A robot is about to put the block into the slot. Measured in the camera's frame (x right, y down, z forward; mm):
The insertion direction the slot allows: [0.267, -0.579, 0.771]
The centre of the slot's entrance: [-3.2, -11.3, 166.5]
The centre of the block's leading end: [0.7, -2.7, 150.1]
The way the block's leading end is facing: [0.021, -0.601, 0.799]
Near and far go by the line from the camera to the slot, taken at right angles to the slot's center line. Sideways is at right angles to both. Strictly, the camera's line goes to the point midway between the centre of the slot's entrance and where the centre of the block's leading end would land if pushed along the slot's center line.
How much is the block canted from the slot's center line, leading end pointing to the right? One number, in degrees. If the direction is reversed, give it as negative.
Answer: -13

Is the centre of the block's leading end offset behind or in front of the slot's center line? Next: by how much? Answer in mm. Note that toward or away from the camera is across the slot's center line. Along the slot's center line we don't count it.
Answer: 5.9 mm in front

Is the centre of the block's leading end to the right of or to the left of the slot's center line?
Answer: right
